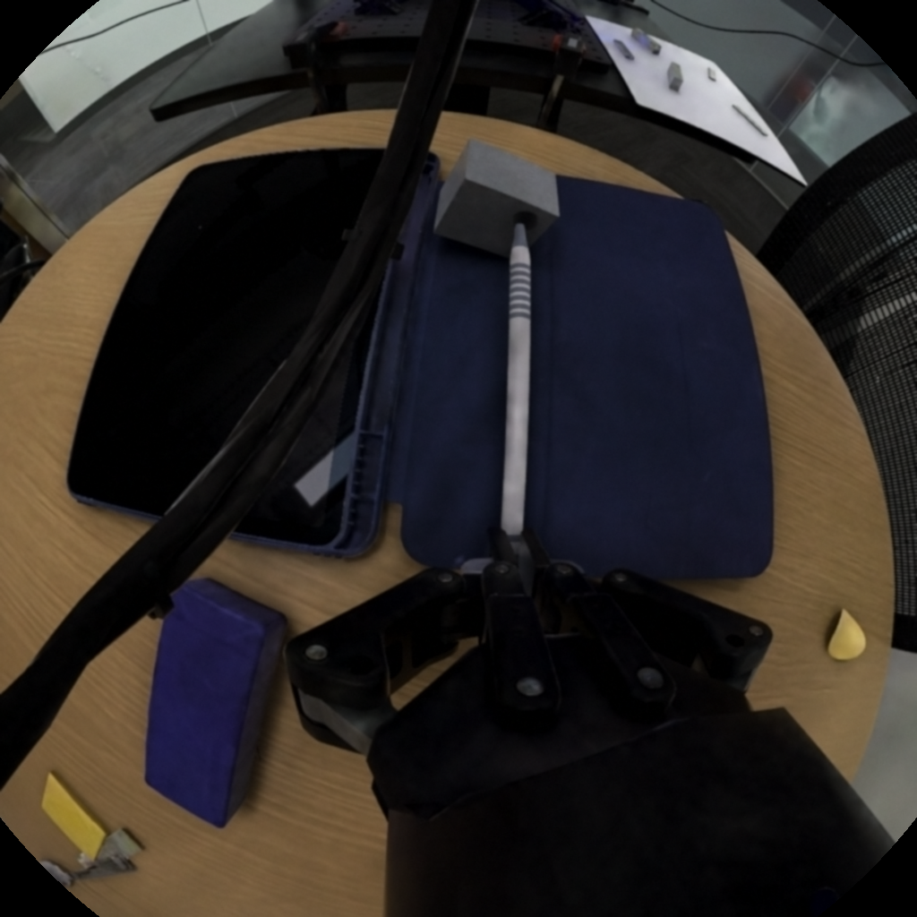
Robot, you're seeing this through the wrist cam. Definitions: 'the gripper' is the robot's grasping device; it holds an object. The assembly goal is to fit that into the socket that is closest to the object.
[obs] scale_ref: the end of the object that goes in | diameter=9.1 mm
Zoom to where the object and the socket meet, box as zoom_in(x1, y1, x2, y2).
zoom_in(470, 180, 580, 290)
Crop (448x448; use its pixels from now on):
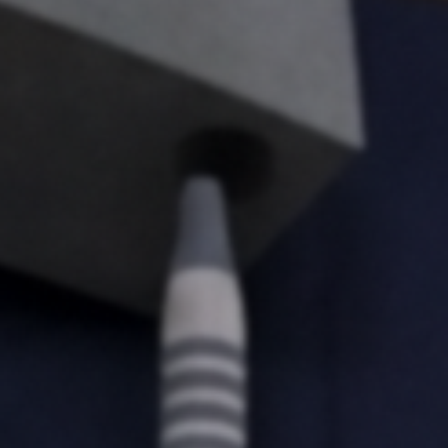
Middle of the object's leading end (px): (202, 181)
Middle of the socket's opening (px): (223, 165)
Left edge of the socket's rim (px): (166, 164)
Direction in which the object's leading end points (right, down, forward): [0.05, -1.00, 0.02]
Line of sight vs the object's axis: 55 degrees
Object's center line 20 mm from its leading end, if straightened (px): (202, 306)
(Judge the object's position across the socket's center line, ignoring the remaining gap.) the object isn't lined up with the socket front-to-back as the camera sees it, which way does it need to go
back, away from the camera
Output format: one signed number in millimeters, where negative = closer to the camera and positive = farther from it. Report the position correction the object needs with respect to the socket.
5
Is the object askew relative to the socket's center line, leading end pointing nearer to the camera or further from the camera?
Nearer
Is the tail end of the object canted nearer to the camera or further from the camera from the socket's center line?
Further
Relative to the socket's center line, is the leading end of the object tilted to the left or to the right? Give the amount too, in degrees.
0 degrees
